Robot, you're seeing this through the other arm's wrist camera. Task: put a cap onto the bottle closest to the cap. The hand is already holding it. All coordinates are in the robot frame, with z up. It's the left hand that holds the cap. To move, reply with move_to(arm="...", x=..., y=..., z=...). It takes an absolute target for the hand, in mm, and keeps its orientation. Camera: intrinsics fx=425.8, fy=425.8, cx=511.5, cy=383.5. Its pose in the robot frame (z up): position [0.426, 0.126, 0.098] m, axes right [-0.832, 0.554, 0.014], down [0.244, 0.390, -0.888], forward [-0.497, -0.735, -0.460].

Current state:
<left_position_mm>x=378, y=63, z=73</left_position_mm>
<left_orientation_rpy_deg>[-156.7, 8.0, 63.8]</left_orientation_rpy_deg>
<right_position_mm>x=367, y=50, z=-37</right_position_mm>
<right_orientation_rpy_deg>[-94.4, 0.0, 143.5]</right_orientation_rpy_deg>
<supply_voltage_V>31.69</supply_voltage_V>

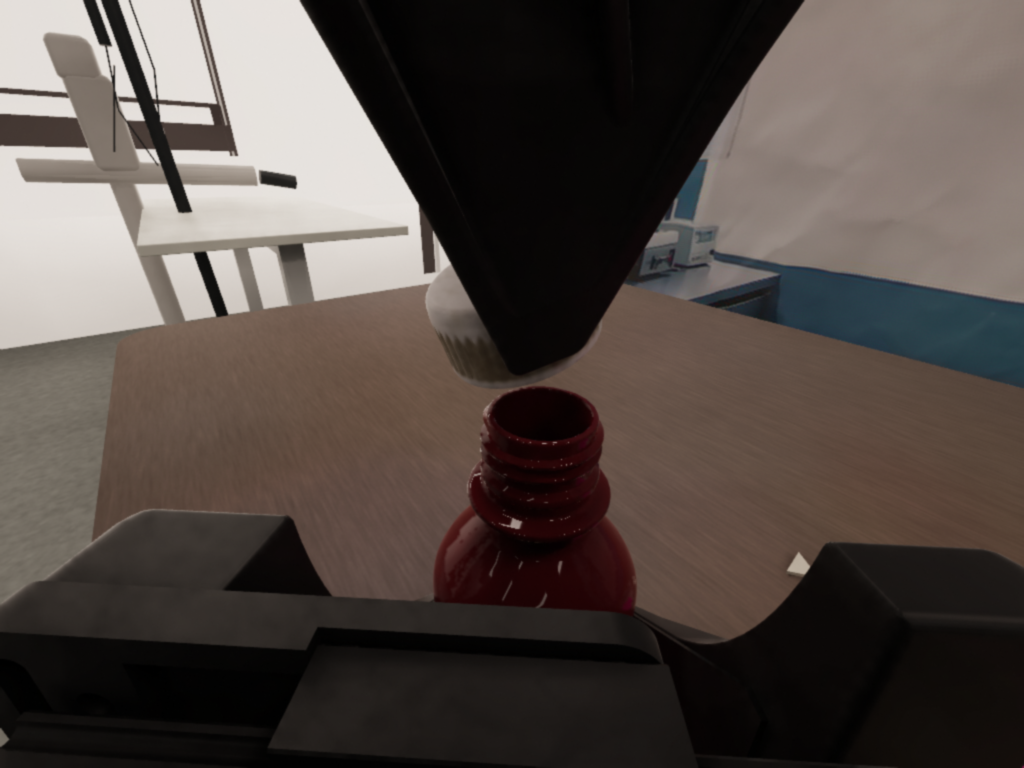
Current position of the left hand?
x=378, y=63, z=73
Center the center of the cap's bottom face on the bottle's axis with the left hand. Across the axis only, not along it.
move_to(arm="left", x=374, y=65, z=73)
